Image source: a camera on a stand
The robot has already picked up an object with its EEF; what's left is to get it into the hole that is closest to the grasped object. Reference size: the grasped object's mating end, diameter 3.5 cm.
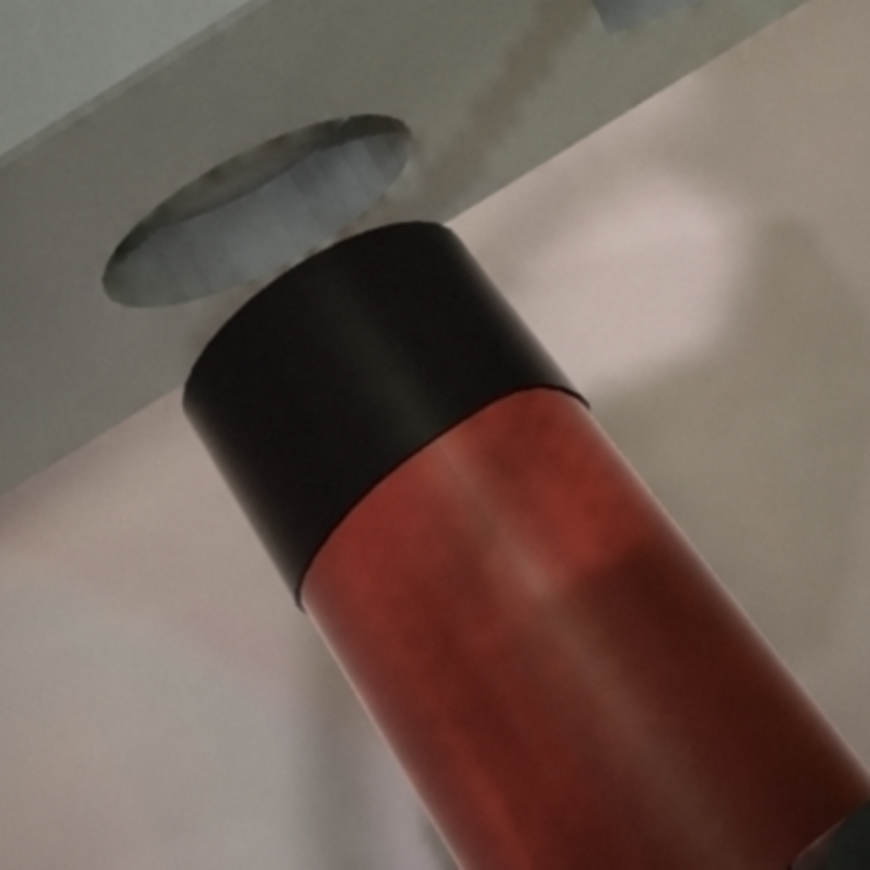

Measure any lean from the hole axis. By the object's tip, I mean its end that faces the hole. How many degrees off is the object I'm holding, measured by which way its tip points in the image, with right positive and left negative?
-5°
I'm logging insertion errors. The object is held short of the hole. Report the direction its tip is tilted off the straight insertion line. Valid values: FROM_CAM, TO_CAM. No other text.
FROM_CAM
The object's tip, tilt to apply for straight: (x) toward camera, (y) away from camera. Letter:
x
